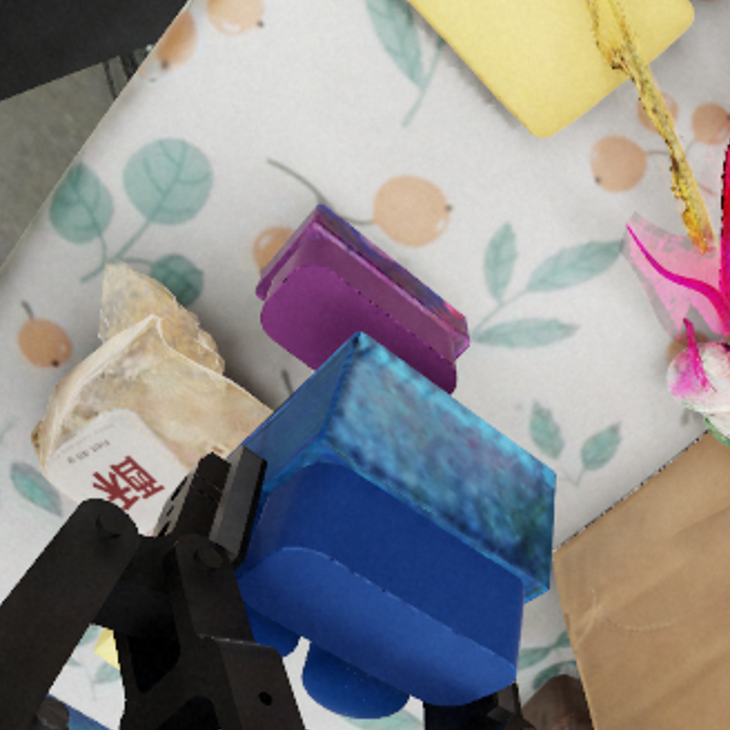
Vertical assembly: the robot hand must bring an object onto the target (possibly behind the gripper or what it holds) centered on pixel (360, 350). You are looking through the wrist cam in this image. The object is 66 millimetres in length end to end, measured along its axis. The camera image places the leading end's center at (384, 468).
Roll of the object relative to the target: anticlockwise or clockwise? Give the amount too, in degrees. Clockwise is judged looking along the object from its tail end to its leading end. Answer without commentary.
anticlockwise, 1°
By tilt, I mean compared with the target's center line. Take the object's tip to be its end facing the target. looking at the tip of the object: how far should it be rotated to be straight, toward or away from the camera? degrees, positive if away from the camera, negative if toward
+12°
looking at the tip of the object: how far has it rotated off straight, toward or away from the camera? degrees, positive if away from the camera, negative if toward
-12°
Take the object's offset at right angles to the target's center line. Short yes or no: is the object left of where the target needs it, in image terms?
No
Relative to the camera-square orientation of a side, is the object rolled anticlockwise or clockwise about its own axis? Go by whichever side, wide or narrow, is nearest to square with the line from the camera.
clockwise
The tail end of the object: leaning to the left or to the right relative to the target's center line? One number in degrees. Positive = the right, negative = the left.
-8
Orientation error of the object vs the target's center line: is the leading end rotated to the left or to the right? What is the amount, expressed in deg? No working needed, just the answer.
right, 8°
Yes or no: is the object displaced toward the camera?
No
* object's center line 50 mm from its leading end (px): (341, 632)
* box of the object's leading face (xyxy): [223, 328, 559, 574]
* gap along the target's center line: 34.1 mm
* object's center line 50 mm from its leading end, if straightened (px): (378, 604)
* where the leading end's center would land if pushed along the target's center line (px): (386, 402)
